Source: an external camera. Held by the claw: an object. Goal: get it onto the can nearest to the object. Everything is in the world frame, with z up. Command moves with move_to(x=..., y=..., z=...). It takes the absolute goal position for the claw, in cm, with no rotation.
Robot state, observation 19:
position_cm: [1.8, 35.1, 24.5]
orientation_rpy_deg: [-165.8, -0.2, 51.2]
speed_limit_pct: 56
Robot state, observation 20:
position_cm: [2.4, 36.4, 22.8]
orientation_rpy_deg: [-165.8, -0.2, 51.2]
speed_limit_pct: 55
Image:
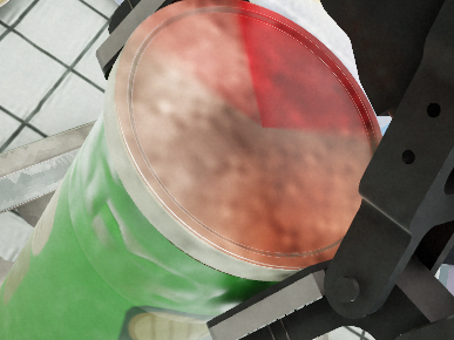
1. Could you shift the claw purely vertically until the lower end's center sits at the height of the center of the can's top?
move_to(x=2.4, y=36.4, z=21.9)
